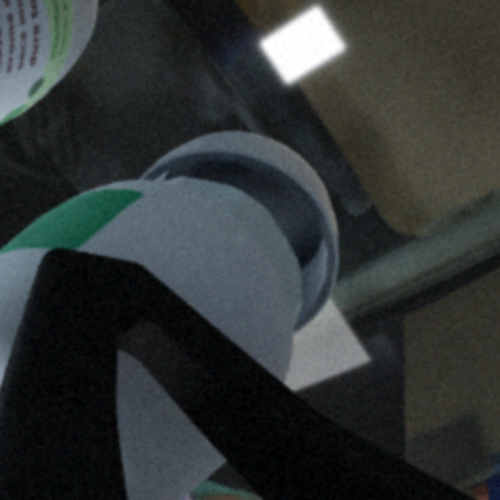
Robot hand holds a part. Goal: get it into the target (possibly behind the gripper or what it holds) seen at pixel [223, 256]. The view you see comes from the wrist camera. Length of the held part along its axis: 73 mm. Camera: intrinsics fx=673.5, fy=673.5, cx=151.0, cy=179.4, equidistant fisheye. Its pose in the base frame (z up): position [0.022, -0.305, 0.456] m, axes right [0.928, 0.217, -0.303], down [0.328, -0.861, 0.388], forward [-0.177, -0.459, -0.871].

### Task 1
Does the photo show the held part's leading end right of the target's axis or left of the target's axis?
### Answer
left

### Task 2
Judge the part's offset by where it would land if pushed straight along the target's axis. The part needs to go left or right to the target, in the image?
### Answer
Right

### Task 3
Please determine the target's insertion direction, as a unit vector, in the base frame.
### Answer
[0.00, 0.00, -1.00]

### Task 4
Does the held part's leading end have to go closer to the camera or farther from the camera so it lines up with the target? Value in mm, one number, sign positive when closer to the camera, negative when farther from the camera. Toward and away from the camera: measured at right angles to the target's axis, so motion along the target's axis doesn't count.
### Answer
-0.4

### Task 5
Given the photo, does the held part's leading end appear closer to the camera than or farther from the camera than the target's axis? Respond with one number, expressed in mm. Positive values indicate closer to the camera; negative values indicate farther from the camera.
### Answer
+0.4

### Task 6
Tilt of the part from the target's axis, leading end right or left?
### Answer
right

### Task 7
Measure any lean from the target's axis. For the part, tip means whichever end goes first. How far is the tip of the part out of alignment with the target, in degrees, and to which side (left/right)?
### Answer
12 degrees, right

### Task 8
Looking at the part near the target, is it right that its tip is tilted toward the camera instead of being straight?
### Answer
No

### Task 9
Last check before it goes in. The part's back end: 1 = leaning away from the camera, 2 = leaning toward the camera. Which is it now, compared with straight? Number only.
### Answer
2

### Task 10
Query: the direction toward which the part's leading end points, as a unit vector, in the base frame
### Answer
[0.20, -0.09, -0.98]

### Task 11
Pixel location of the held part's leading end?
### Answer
(200, 279)

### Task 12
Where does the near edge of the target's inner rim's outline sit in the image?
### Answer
(262, 169)

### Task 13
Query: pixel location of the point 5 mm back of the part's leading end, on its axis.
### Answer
(190, 288)

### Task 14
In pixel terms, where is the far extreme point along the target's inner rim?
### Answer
(188, 330)

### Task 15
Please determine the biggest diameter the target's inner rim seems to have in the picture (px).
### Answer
204 px

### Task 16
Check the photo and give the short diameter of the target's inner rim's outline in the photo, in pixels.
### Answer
173 px

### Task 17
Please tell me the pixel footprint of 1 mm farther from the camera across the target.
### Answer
3.7

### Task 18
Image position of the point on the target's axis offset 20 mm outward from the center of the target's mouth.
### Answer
(202, 303)

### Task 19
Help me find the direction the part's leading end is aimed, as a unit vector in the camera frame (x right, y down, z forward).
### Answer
[0.46, -0.23, 0.86]

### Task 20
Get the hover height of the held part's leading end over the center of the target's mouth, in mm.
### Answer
13.0 mm

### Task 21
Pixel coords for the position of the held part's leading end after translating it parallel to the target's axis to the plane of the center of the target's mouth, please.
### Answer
(213, 250)

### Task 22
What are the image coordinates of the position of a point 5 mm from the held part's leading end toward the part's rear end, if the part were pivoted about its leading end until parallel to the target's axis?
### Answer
(194, 291)
